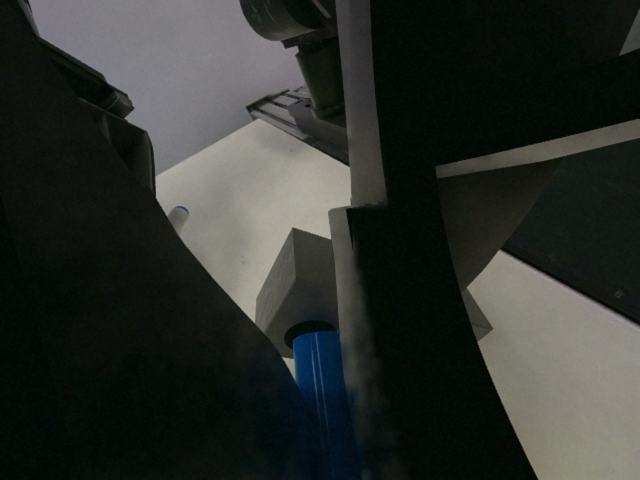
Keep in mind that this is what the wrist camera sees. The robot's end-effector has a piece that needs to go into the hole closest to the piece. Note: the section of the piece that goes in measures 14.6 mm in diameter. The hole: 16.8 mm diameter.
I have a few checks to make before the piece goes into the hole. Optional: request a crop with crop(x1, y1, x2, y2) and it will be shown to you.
crop(200, 240, 440, 480)
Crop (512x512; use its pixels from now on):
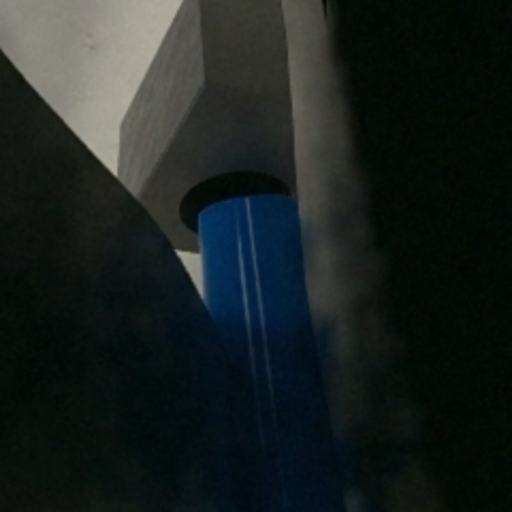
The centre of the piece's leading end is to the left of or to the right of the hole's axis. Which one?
Right
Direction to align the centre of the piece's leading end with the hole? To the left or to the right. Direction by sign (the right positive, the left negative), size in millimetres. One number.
-2
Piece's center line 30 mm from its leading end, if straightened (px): [277, 458]
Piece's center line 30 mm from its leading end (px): [275, 471]
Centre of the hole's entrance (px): [237, 207]
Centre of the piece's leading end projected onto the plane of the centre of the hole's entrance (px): [246, 194]
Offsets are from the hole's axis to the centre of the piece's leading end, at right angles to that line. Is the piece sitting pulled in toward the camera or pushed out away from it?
Pulled in toward the camera, 3 mm.
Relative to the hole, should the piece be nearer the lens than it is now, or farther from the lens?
Farther
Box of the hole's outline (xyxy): [179, 171, 294, 240]
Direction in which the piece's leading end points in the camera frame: [-0.11, -0.83, 0.55]
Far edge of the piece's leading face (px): [249, 222]
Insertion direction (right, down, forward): [-0.11, -0.61, 0.78]
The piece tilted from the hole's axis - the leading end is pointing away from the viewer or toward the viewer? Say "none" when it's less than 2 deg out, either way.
Toward
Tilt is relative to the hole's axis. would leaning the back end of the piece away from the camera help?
no
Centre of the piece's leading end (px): [248, 209]
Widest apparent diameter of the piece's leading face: 101 px
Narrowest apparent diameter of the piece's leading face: 29 px
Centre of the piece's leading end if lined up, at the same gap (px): [238, 222]
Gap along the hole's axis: 2 mm
